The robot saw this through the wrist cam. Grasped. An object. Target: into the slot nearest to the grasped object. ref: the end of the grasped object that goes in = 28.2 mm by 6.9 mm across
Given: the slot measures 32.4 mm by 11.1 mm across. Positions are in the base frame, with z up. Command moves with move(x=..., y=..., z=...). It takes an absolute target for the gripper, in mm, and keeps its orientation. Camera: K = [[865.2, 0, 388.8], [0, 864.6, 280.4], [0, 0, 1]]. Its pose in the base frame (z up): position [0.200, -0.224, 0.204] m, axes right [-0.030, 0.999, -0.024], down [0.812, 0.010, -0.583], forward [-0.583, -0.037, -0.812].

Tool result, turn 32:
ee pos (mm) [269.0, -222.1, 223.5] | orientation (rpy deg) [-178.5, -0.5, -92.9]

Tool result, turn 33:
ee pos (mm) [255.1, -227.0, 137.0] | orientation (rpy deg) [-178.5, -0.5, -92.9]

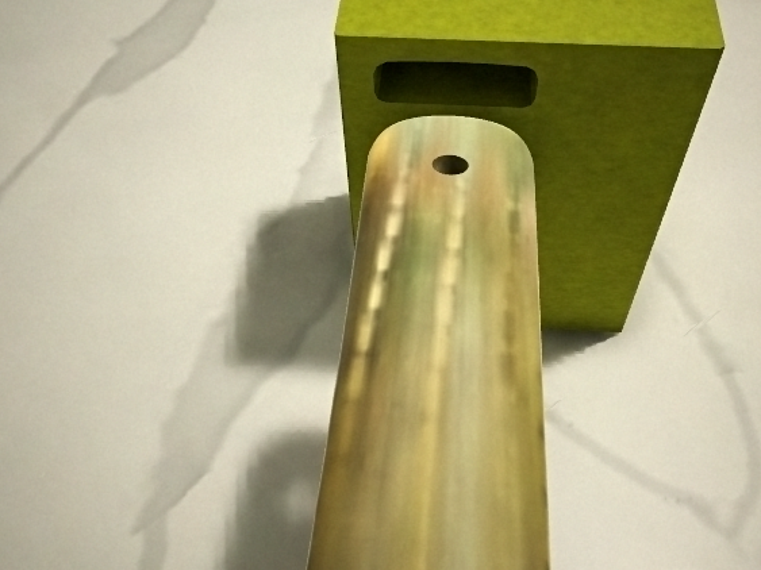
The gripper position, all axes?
[255.1, -227.0, 137.0]
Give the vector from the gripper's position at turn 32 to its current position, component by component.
[-13.9, -4.9, -86.5]
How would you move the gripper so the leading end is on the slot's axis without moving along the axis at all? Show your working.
Now at [255.1, -227.0, 137.0]
Move by [0.0, 0.0, -4.3]
x: 255.1 + 0.0 = 255.1
y: -227.0 + 0.0 = -227.0
z: 137.0 - 4.3 = 132.7
Answer: move(x=255.1, y=-227.0, z=132.7)
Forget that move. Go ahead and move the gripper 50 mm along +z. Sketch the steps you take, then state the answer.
Now at [255.1, -227.0, 137.0]
Move by [0.0, 0.0, 50.0]
x: 255.1 + 0.0 = 255.1
y: -227.0 + 0.0 = -227.0
z: 137.0 + 50.0 = 187.0
Answer: move(x=255.1, y=-227.0, z=187.0)
